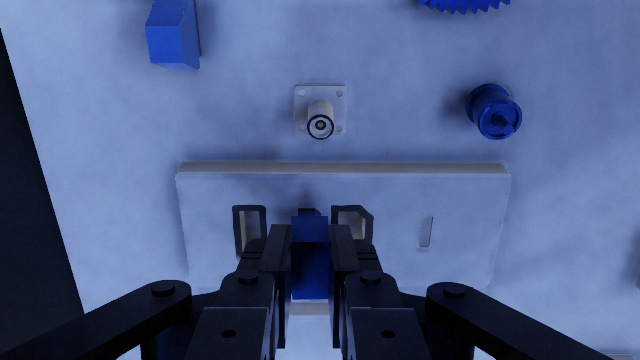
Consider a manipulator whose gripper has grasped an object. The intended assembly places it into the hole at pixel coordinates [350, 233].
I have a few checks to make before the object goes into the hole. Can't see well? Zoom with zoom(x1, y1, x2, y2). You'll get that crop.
zoom(210, 160, 390, 340)
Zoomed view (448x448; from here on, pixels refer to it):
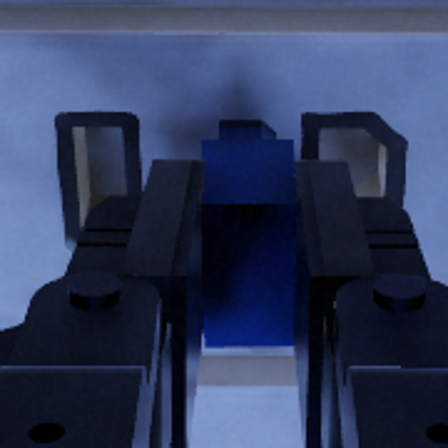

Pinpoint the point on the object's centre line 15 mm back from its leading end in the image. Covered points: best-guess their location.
(248, 226)

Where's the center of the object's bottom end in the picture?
(248, 171)

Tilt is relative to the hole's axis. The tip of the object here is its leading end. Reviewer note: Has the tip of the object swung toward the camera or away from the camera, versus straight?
The tip has swung 4.6° away from the camera.

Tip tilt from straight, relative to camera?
4.6° away from the camera.

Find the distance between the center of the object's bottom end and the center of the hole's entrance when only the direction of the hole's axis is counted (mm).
3.2

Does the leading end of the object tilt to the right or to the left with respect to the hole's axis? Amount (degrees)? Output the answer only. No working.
1.3 degrees left

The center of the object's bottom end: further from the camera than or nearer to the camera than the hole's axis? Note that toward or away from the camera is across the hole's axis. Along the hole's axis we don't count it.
Nearer

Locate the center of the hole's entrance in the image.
(350, 182)

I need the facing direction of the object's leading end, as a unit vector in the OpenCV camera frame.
[-0.02, -0.40, 0.92]

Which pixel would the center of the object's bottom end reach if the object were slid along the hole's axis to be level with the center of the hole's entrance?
(249, 159)
